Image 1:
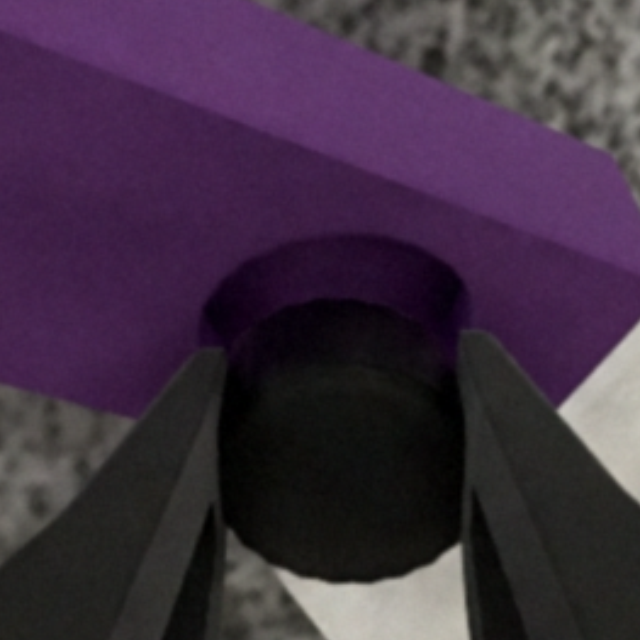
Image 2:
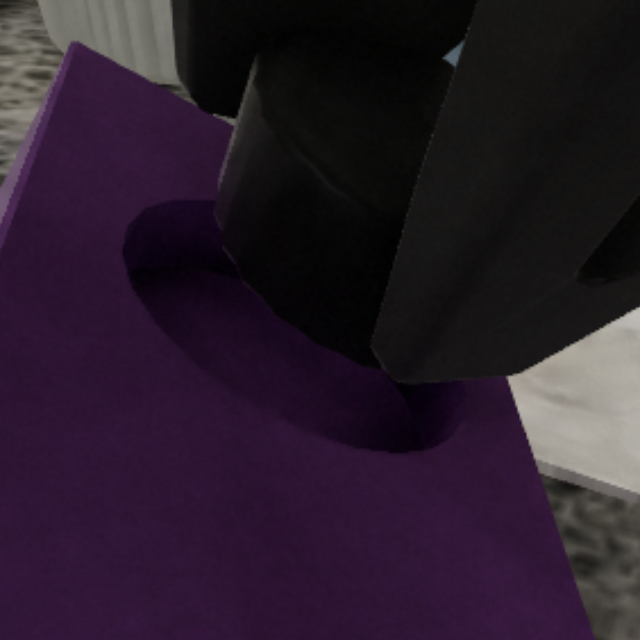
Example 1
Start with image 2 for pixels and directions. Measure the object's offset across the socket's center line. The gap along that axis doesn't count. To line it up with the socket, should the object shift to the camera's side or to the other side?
the camera's side

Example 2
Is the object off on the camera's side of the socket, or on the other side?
the other side

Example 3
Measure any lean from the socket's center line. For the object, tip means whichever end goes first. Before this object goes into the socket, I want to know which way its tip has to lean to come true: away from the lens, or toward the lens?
Toward the lens

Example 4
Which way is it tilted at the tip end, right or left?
right

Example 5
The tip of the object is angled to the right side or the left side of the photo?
It is angled to the right side.

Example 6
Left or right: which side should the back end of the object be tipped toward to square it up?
Right

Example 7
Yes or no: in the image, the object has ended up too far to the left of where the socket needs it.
No
